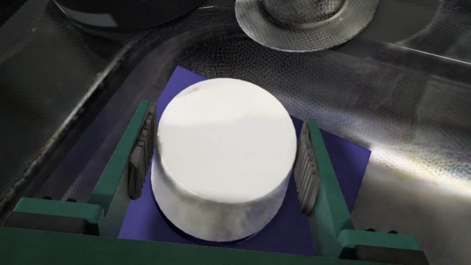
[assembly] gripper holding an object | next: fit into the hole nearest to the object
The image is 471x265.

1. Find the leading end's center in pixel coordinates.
[220, 172]
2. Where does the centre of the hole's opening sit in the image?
[217, 176]
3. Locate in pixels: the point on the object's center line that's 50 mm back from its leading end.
[228, 134]
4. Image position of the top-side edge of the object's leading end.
[220, 114]
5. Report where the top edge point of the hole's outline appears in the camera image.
[218, 114]
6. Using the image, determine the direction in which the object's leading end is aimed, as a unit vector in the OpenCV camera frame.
[-0.12, 0.46, 0.88]
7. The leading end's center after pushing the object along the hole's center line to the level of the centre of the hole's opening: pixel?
[219, 176]
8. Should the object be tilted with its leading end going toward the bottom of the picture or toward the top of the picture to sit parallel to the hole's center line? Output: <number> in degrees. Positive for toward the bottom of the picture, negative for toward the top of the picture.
-10
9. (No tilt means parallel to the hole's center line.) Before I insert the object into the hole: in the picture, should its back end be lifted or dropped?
Dropped
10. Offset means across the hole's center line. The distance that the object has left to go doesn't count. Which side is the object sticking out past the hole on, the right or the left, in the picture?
right
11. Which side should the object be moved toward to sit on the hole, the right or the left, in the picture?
left
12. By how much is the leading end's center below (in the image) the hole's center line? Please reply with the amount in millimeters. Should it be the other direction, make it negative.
-0.2
